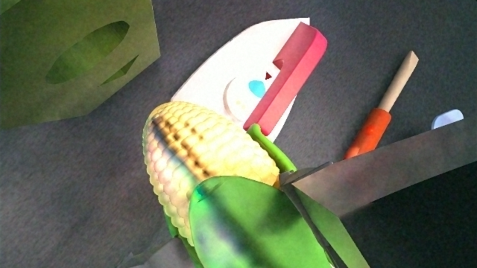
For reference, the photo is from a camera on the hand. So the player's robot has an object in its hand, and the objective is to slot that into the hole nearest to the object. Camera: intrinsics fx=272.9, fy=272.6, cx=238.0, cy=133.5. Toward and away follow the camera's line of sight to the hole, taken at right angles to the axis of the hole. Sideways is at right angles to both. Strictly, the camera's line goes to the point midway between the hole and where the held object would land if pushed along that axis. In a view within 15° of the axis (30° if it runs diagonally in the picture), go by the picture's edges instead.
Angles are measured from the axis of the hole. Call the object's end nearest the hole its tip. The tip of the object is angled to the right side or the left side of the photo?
It is angled to the right side.

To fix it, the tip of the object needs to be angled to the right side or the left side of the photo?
It needs to be angled to the left side.

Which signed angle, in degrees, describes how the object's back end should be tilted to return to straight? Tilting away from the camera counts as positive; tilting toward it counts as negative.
+10°

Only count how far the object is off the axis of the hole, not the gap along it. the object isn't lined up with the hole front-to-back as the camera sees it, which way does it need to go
back, away from the camera

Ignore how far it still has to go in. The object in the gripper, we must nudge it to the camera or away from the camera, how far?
Away from the camera, 2 mm.

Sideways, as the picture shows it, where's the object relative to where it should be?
Too far right

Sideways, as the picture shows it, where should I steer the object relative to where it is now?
Further left

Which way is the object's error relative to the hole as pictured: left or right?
Right
